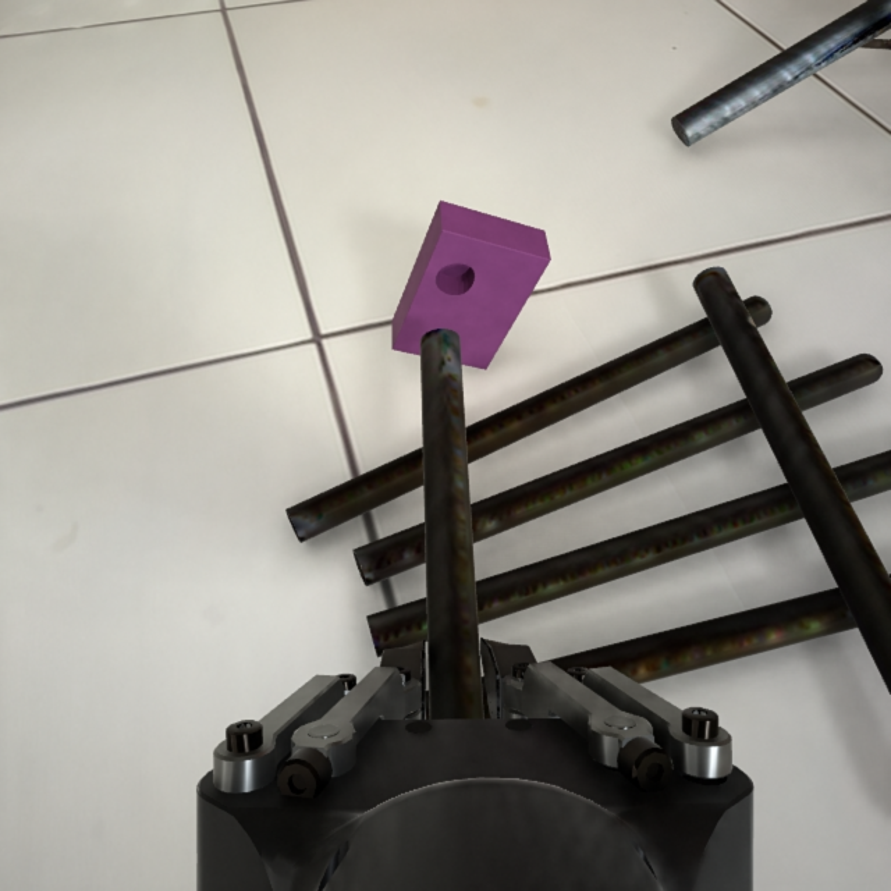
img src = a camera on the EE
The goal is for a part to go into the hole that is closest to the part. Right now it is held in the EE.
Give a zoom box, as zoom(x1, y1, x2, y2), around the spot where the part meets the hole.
zoom(280, 240, 550, 510)
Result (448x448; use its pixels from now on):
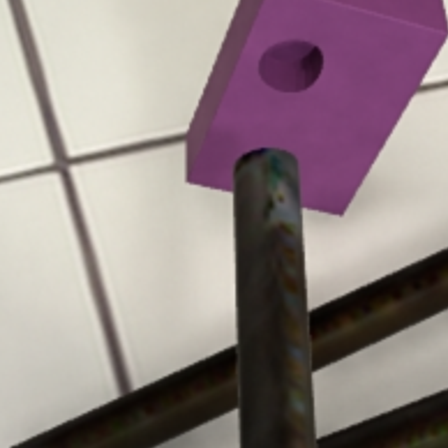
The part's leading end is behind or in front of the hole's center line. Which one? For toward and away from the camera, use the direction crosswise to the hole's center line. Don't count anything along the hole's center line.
behind
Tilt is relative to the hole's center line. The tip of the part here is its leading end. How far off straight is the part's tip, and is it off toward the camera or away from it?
3.1°, toward the camera
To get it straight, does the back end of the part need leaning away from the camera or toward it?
Toward the camera
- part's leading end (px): (267,170)
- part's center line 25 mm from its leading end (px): (270,244)
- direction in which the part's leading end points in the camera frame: [-0.04, -0.84, 0.55]
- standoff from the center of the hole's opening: 35.4 mm
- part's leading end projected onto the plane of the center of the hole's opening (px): (261,81)
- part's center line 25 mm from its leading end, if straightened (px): (271,241)
